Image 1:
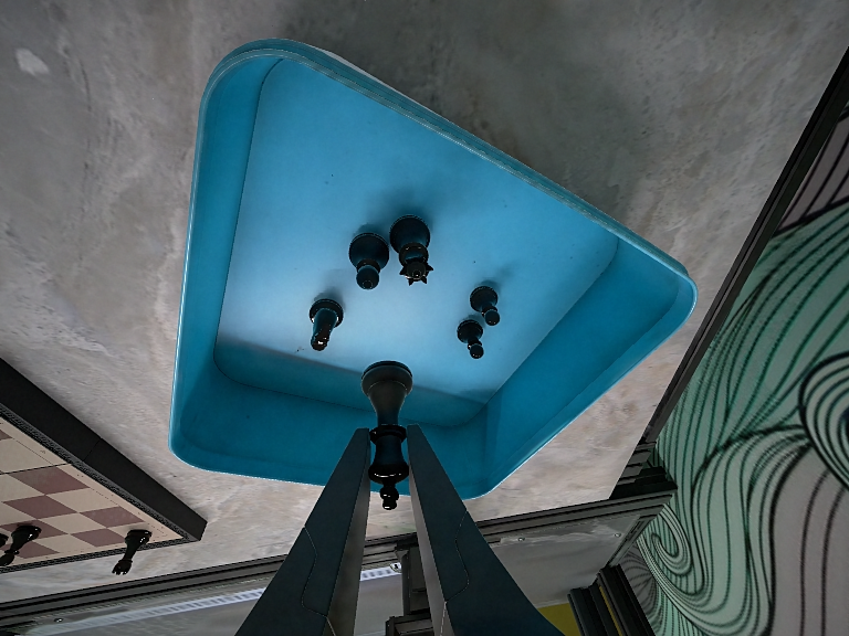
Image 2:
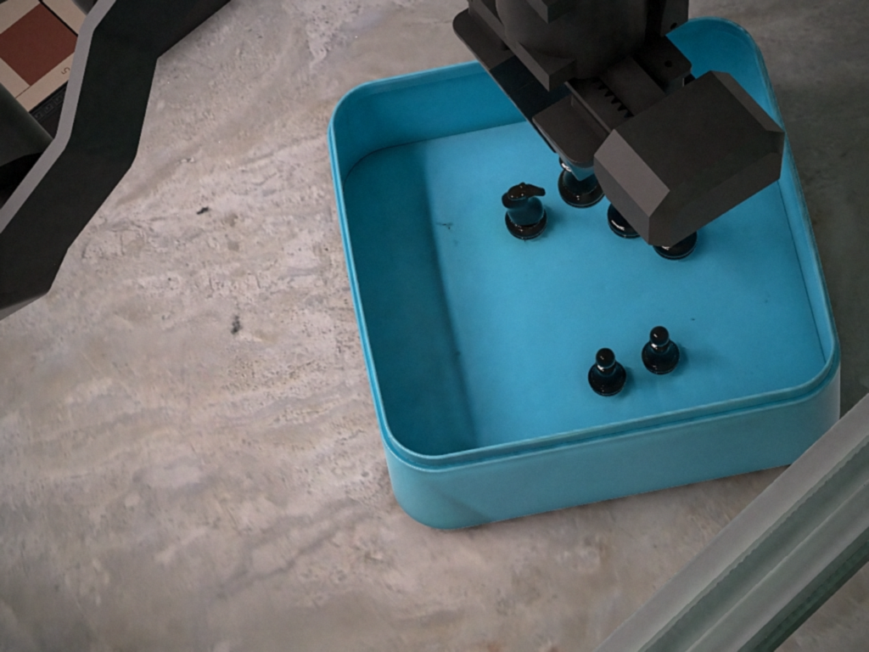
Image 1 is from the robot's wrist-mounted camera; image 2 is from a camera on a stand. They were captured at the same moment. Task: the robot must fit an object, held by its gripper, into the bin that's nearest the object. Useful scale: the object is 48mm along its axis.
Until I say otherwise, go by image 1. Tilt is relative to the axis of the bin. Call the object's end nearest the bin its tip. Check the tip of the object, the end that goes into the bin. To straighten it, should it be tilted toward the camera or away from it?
Away from it

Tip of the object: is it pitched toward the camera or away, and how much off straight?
Toward, 5°

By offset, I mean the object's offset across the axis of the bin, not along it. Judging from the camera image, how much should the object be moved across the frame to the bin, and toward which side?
11.5 mm toward the right

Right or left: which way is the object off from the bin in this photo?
It's off to the left.

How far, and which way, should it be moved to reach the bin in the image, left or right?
11.5 mm right

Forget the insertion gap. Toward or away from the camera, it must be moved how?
Away from the camera

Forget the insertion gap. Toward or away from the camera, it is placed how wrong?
Too much toward the camera

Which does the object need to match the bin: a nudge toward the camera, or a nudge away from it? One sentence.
It needs a nudge away from the camera.
